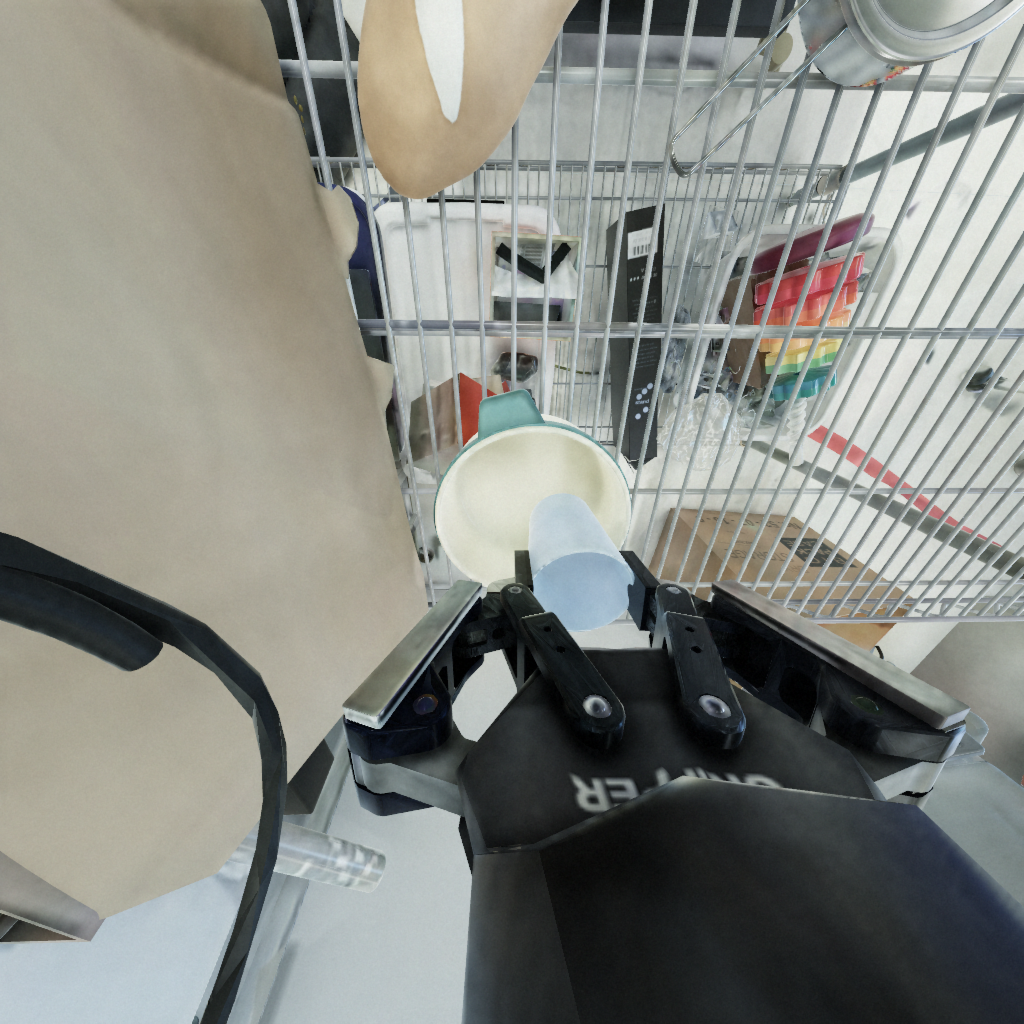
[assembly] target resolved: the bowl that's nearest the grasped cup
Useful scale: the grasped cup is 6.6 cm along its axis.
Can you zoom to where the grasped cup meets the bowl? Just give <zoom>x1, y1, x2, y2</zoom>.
<zoom>330, 320, 760, 750</zoom>
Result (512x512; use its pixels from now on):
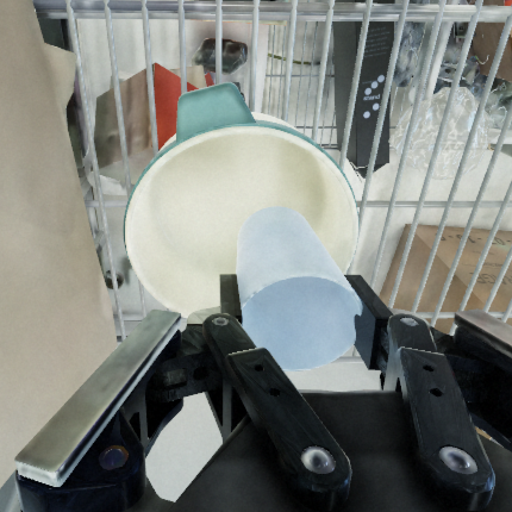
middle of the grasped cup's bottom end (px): (273, 238)
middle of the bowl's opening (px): (242, 244)
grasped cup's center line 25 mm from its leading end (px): (281, 264)
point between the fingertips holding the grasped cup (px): (287, 292)
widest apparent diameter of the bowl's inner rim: 224 px
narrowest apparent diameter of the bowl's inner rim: 191 px
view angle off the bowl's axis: 32 degrees
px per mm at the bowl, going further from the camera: 1.6
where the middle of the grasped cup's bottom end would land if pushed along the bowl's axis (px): (273, 235)
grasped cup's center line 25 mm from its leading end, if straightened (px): (281, 264)
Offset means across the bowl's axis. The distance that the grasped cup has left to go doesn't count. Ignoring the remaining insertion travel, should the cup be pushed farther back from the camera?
Yes.
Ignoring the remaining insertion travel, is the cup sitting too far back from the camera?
No.
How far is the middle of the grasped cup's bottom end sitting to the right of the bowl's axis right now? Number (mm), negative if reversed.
17.2
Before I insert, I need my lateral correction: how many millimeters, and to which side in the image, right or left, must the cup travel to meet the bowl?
17.2 mm, left
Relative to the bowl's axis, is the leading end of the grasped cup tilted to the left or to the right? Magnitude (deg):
0 degrees
